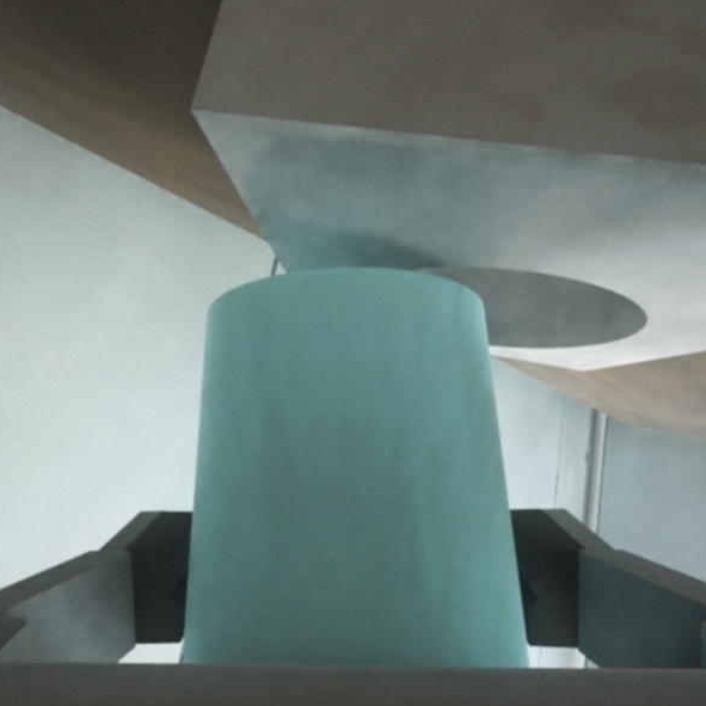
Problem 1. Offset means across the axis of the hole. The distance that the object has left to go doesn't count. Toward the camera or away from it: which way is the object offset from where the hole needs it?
Toward
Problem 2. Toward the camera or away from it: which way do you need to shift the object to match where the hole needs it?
Away
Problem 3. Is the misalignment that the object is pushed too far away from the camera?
No
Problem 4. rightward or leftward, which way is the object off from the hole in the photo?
leftward
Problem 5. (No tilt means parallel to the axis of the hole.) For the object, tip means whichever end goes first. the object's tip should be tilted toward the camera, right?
yes
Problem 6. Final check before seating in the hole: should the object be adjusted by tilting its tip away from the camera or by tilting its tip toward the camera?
It should be adjusted by tilting its tip 3° toward the camera.
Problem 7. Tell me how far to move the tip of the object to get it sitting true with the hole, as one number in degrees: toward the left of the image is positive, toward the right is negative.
-13°
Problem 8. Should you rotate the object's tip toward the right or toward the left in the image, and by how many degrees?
Toward the right, 13°
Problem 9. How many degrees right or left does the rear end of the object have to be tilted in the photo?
13° left.
